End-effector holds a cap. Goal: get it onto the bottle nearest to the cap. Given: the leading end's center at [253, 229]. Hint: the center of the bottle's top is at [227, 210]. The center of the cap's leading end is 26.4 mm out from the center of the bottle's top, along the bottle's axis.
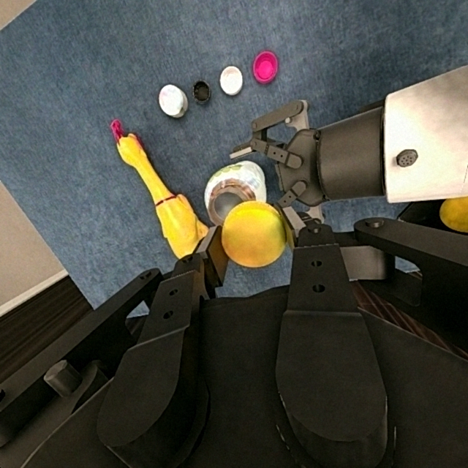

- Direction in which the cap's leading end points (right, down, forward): [0.07, -0.40, 0.91]
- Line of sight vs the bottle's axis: 19.1°
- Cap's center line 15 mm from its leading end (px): [253, 239]
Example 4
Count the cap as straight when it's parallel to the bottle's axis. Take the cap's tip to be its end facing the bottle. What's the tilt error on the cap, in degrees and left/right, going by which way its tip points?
4.4° left
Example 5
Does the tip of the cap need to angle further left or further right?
Further right
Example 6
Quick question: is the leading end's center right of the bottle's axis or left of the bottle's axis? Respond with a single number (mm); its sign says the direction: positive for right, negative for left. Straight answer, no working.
22.3
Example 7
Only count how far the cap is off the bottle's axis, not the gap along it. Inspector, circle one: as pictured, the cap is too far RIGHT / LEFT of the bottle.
Right
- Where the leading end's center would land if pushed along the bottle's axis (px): [255, 217]
